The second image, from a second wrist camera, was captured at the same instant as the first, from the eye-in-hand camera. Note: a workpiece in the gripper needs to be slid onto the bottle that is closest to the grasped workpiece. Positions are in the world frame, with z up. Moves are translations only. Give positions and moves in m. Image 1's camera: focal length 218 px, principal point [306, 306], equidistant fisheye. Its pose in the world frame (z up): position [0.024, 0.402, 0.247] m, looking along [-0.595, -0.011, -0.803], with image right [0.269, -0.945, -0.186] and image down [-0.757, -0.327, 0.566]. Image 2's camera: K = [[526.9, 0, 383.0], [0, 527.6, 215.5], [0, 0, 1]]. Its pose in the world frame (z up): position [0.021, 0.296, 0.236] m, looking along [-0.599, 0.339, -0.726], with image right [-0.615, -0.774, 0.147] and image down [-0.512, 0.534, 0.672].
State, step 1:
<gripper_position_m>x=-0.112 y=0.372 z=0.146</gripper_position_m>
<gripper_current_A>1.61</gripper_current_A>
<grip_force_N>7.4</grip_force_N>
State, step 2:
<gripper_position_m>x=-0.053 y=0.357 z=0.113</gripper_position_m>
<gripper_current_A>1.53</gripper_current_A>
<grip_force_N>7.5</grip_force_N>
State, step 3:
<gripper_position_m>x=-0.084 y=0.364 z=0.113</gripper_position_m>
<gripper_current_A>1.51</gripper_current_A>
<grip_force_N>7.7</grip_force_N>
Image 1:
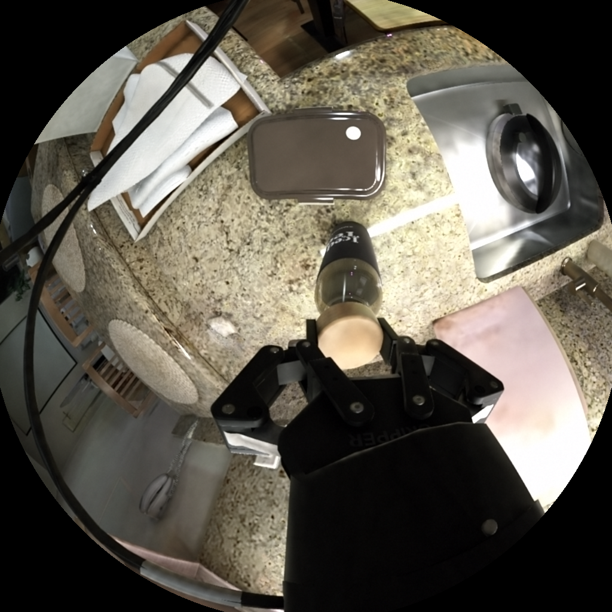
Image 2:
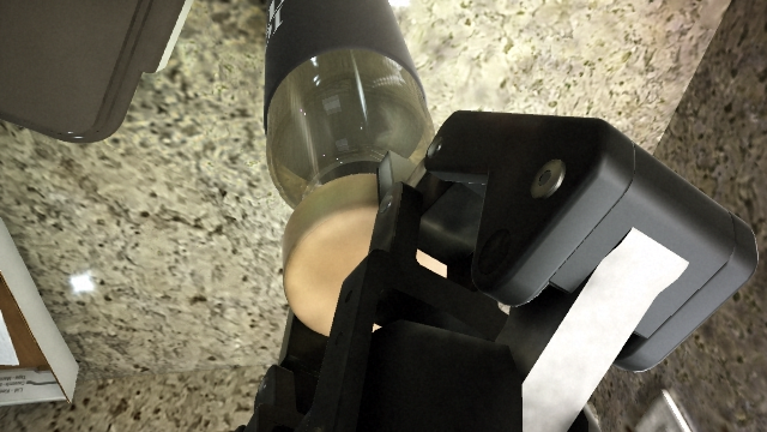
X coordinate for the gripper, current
-0.084 m

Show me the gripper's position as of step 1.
x=-0.112 y=0.372 z=0.146

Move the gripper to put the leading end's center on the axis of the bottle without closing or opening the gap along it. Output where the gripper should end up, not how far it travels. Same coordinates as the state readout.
x=-0.086 y=0.363 z=0.113
